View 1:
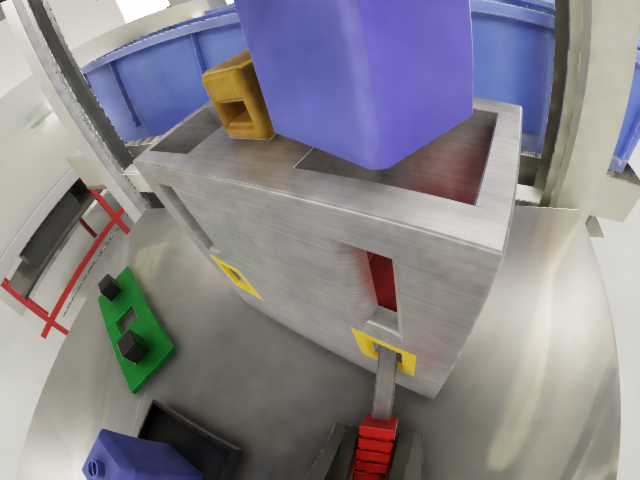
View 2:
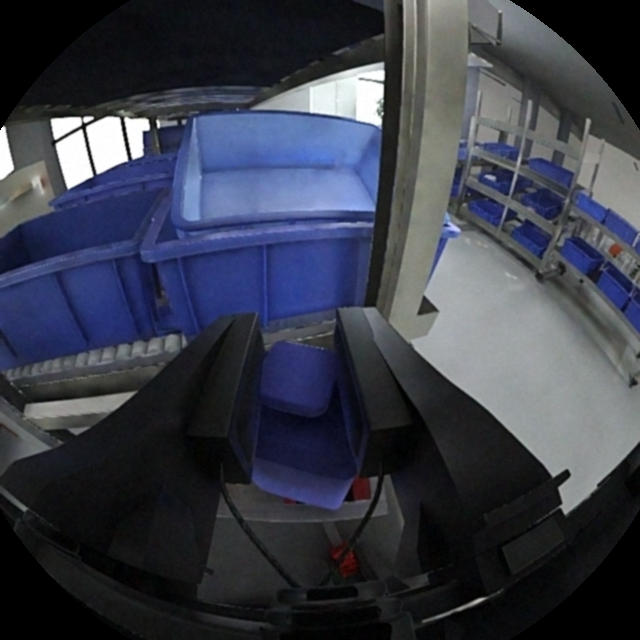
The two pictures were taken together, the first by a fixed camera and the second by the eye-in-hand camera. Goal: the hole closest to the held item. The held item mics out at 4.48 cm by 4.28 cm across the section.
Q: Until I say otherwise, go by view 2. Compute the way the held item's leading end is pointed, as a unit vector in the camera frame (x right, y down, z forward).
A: [0.00, 0.76, 0.64]
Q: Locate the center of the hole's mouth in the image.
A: [325, 465]
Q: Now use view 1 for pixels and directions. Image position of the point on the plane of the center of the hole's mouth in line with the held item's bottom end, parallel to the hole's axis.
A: [374, 131]
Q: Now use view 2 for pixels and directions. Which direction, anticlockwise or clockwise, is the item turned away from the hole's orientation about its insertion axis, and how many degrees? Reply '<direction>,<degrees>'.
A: clockwise,17
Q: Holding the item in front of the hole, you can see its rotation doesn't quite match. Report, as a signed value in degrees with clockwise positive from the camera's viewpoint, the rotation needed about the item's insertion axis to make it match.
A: -17 degrees
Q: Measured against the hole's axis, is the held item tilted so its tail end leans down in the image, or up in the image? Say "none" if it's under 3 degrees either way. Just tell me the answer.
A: Up
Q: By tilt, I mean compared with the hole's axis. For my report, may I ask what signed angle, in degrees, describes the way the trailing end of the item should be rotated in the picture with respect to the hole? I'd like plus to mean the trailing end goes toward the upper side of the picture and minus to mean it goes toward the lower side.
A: -5°
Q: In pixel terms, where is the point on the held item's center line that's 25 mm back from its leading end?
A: [306, 450]
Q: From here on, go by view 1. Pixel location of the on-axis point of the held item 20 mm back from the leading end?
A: [361, 50]
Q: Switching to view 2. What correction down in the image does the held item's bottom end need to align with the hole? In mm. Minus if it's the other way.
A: -1.3
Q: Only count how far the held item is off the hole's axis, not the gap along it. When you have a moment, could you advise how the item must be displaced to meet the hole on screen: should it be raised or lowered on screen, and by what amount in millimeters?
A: Raised, 1.3 mm
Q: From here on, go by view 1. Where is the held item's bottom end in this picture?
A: [371, 118]
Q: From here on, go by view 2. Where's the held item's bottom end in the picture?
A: [308, 465]
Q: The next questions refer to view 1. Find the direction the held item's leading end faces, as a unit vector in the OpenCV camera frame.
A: [0.21, 0.70, 0.68]
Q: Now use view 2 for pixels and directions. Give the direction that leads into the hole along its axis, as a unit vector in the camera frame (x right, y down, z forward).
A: [0.00, 0.70, 0.71]
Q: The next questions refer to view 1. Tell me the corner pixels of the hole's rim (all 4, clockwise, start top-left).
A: [293, 167], [366, 98], [497, 112], [474, 204]
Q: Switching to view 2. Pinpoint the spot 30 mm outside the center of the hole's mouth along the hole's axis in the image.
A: [326, 452]
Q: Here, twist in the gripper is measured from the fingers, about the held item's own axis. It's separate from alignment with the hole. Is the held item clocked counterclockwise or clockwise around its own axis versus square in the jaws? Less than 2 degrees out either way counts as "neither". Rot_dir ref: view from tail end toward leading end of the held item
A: Clockwise
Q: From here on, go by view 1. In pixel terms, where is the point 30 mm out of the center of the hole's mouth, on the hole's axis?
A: [389, 27]
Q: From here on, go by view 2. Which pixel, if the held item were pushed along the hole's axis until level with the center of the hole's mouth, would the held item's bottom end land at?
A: [308, 467]
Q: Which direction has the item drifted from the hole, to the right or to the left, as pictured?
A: It has drifted to the left.
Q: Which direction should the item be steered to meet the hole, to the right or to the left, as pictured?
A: It should be steered to the right.
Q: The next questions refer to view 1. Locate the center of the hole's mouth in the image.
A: [405, 133]
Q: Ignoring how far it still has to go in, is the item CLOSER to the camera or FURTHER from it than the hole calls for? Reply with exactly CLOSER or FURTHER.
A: FURTHER
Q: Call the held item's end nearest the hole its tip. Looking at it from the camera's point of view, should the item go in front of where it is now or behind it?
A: front
